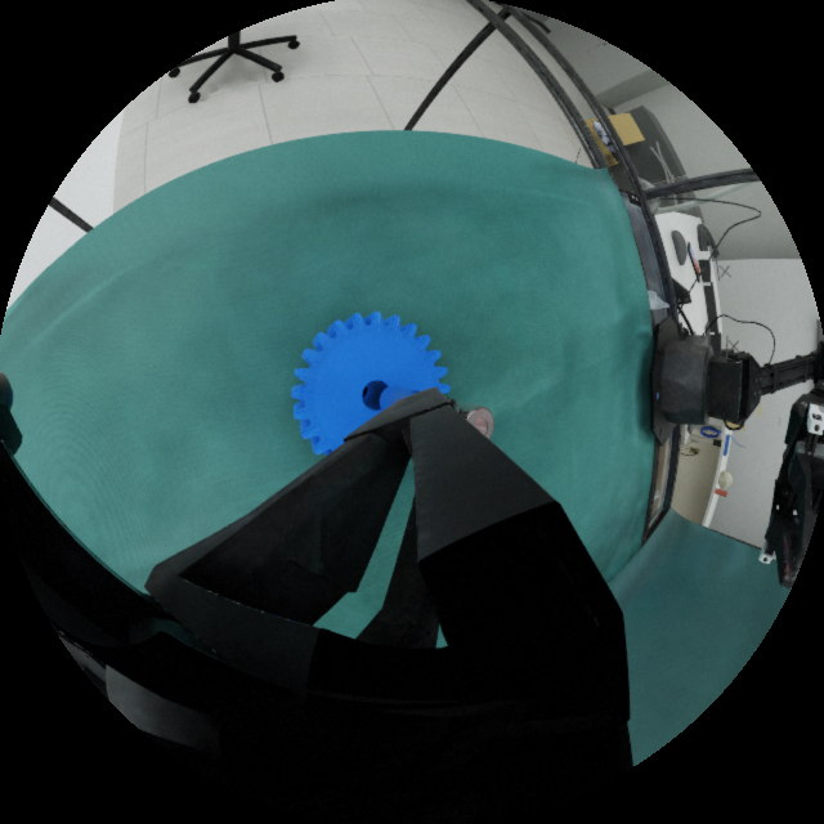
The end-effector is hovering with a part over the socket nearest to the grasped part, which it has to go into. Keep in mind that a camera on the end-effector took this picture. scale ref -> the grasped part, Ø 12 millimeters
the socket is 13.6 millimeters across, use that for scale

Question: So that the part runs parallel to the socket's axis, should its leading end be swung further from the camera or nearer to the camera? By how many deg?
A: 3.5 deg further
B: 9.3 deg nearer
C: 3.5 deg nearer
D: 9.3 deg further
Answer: D
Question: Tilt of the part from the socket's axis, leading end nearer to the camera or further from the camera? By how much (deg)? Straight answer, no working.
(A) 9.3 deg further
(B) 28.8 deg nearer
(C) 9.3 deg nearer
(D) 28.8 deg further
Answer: C
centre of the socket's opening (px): [377, 395]
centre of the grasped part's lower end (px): [392, 400]
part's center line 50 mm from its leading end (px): [480, 428]
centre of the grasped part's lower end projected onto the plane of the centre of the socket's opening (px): [377, 395]
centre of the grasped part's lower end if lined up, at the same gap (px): [392, 400]
